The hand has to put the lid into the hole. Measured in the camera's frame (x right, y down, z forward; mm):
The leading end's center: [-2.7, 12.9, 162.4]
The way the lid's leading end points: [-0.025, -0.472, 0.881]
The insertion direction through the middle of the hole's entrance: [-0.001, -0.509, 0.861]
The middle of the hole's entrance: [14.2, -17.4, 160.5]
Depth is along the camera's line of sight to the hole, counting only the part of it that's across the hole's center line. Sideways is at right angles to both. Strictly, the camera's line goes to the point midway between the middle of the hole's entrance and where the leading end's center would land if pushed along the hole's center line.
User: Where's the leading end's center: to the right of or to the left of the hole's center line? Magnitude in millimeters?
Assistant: 19 mm left
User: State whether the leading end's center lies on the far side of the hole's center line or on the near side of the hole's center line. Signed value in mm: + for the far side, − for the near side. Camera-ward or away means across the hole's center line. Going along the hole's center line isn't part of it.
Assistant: +26
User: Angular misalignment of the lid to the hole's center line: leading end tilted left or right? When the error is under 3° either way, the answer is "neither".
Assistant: neither
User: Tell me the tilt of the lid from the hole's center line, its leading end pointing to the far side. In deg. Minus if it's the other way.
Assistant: +2.4
